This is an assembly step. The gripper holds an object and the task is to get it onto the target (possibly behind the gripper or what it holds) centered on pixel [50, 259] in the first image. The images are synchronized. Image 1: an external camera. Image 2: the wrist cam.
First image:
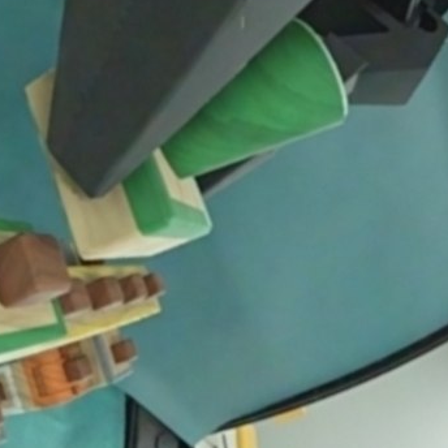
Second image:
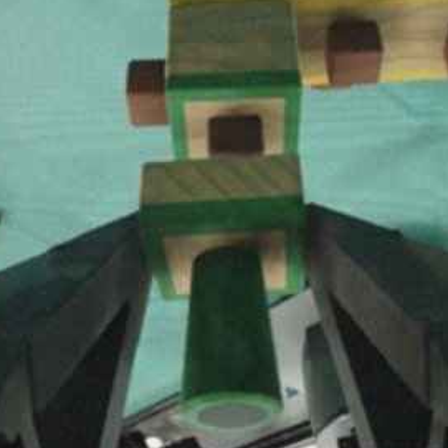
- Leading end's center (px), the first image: (91, 180)
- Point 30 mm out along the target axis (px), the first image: (180, 192)
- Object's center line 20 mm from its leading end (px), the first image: (186, 133)
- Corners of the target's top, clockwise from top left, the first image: (22, 229), (57, 233), (76, 286), (42, 289)
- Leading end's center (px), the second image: (225, 199)
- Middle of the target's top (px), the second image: (236, 169)
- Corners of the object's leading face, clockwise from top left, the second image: (139, 159), (300, 148), (298, 233), (162, 242)
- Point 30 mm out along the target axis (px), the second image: (241, 277)
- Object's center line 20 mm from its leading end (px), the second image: (227, 282)
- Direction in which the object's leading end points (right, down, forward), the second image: [-0.02, -0.84, 0.55]
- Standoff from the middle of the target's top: 16 mm
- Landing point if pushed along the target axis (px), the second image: (223, 143)
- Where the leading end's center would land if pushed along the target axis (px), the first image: (29, 217)

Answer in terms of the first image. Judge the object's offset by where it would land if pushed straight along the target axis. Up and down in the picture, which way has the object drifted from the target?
Up

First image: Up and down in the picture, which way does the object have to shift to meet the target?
Down

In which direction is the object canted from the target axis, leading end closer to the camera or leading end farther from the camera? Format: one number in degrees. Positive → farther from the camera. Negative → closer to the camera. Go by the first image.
+1

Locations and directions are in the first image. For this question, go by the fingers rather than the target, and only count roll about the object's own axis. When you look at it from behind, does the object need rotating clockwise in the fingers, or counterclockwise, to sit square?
clockwise

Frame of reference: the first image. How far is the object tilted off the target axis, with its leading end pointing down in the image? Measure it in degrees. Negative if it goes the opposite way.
-4

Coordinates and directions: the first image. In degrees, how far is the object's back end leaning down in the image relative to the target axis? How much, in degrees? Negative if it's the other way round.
+4

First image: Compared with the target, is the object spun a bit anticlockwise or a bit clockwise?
anticlockwise
